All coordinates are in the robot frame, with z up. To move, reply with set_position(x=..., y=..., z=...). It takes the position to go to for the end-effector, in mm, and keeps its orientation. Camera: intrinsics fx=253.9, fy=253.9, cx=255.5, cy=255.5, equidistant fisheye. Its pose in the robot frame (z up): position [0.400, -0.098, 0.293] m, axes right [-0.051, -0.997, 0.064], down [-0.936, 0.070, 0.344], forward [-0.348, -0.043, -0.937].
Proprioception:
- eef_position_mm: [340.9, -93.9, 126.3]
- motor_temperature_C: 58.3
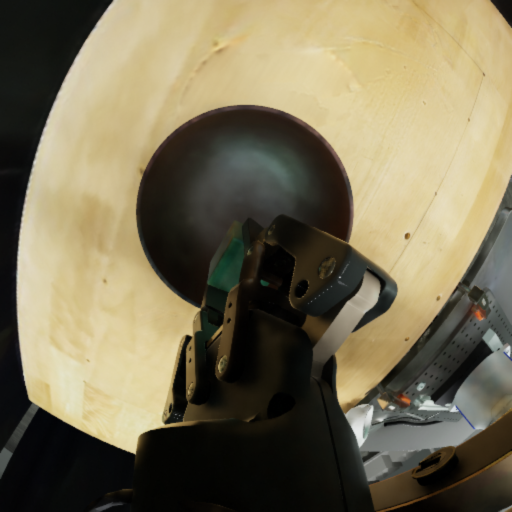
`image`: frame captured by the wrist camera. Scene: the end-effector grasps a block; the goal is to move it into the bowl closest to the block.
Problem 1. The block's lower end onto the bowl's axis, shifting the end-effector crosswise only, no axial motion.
set_position(x=361.4, y=-96.6, z=126.3)
